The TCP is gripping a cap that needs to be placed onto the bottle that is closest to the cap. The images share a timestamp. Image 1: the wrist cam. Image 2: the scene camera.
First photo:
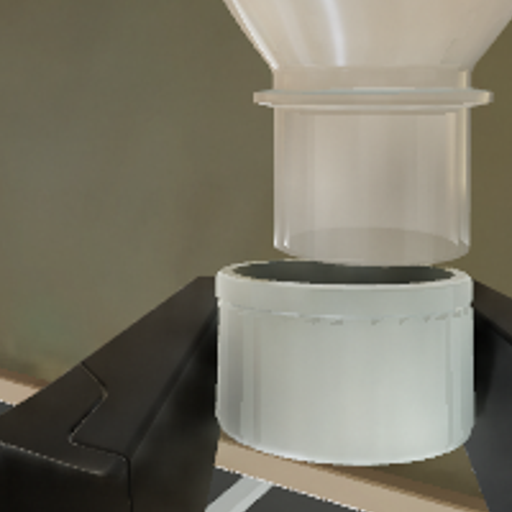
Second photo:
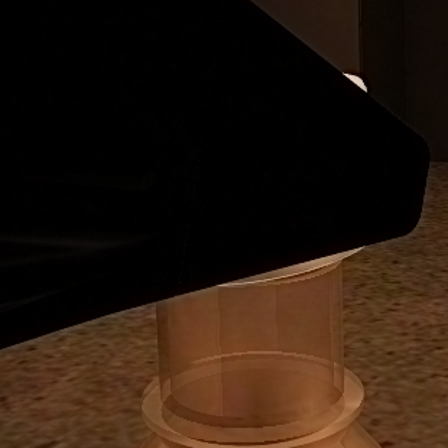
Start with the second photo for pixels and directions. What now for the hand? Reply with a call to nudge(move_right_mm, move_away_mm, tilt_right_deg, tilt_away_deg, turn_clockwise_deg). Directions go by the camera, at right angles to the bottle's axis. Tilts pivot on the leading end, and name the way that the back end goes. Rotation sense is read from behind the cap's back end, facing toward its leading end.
nudge(-1.4, 3.4, 7, 4, 0)
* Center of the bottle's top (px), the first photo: (369, 243)
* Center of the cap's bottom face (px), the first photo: (341, 270)
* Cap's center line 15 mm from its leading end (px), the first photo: (342, 389)
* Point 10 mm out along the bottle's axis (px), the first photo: (369, 319)
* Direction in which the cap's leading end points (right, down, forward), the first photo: [0.01, -1.00, 0.08]
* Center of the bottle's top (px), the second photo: (248, 259)
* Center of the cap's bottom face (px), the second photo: (258, 239)
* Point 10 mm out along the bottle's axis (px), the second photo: (245, 185)
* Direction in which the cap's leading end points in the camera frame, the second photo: [0.14, 0.97, 0.20]
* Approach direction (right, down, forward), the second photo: [0.03, 0.99, 0.13]
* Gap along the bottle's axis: 4 mm
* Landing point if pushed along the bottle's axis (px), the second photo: (259, 265)
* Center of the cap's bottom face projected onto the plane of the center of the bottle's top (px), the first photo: (341, 243)
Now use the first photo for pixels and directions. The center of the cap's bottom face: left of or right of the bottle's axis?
Left
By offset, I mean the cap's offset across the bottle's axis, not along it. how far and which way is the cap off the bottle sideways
4 mm left
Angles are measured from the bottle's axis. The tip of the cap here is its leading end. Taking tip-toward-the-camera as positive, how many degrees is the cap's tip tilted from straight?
-8 degrees
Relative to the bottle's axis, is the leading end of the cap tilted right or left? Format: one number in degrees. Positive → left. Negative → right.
1
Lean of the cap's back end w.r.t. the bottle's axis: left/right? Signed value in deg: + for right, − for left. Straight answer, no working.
1
